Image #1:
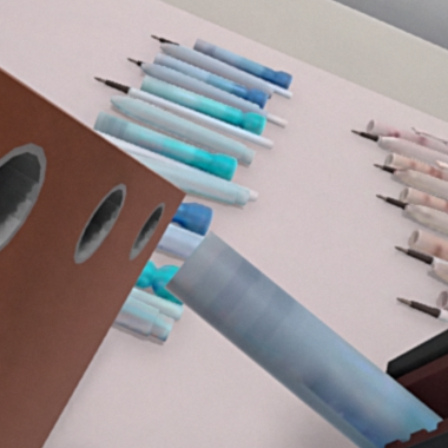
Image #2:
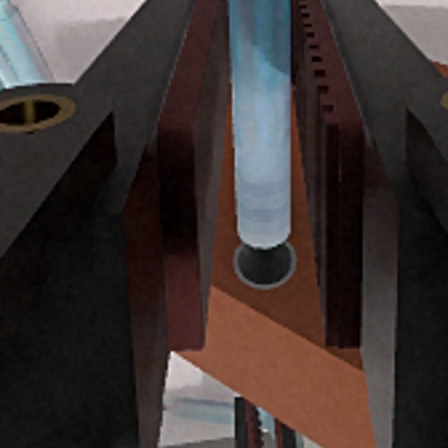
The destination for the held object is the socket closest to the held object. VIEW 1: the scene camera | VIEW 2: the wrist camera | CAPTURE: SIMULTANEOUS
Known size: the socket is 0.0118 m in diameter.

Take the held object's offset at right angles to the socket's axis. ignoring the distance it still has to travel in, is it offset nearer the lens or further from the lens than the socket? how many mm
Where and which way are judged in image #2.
nearer the lens, 3 mm
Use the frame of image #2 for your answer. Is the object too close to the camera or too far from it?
Too close
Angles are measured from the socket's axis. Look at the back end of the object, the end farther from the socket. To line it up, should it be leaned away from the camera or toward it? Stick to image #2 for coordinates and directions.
Toward it
